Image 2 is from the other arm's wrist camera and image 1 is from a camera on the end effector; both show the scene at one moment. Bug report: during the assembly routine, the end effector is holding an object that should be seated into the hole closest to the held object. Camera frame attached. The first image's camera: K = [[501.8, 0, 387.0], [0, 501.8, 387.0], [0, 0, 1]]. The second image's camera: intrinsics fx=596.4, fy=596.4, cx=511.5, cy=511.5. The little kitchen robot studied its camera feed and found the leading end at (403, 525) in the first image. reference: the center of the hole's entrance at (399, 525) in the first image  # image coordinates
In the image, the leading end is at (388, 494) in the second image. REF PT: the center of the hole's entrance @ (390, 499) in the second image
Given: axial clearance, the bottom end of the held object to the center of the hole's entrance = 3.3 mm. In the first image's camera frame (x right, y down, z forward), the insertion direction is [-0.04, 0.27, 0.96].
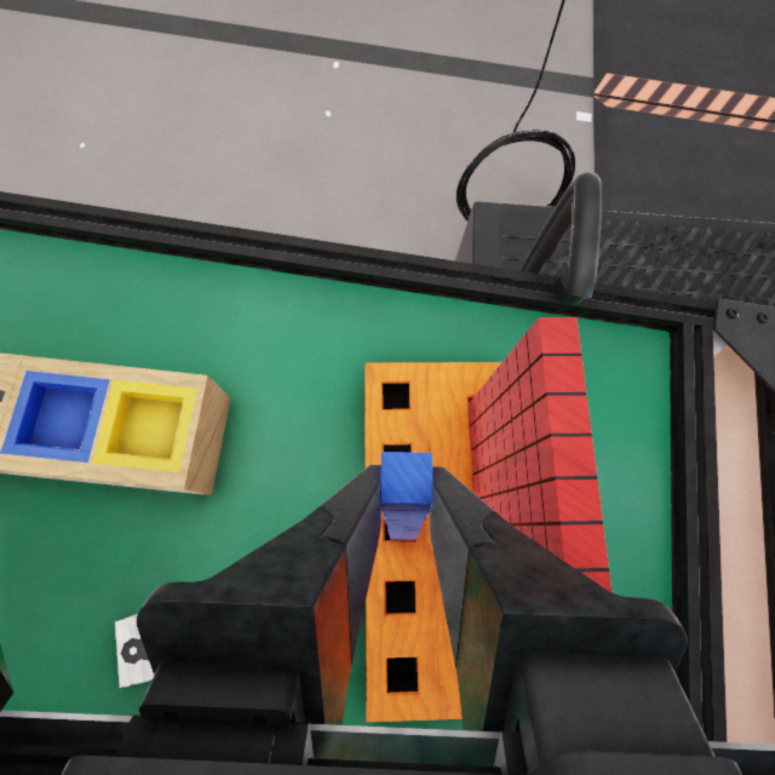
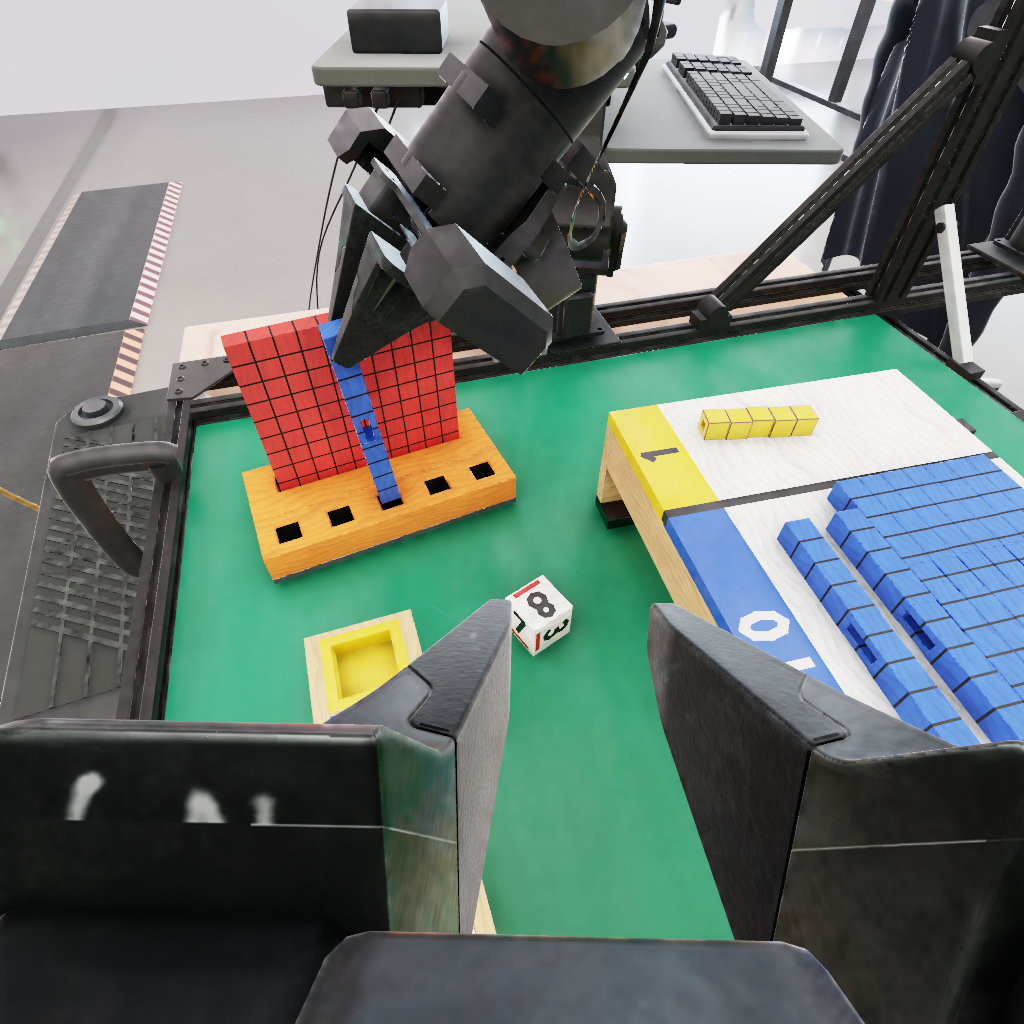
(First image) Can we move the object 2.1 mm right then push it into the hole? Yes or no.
No. That move goes the wrong way. Swing the object's tail end 4° right and 5° toward the bottom of the picture, pivoting on its leading end. Twist it 2° counterclockwise, as seen from its tail end. Shift the object 2.1 mm left. Then push it straight in.
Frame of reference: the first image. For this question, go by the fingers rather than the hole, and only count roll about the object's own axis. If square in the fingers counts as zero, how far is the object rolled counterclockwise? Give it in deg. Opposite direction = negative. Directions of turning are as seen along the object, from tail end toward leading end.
0
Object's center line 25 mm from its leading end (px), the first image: (403, 521)
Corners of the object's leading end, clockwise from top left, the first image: (390, 512), (416, 512), (416, 539), (389, 539)
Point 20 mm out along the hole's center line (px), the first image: (401, 525)
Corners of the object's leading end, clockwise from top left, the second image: (376, 490), (395, 484), (401, 497), (382, 504)
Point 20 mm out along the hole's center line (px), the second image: (385, 479)
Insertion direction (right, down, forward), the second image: [0.00, 0.68, 0.74]
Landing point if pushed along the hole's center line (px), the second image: (389, 497)
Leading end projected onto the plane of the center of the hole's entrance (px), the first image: (403, 525)
